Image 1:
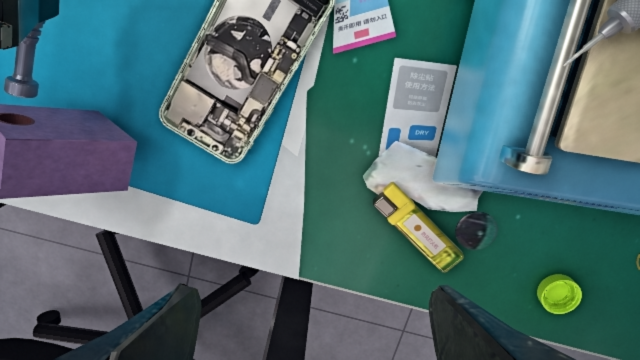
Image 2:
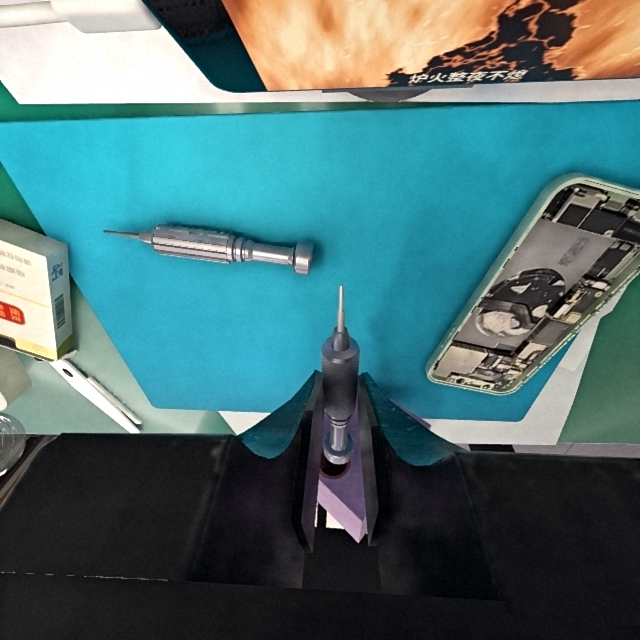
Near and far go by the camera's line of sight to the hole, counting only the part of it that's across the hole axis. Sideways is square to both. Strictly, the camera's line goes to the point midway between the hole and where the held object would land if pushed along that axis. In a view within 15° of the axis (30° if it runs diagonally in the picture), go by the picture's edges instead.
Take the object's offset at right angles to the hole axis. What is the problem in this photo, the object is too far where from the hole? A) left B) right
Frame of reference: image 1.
B
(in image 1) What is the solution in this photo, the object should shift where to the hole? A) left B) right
A
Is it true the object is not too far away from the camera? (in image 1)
Yes
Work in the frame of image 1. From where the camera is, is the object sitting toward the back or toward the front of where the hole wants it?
front
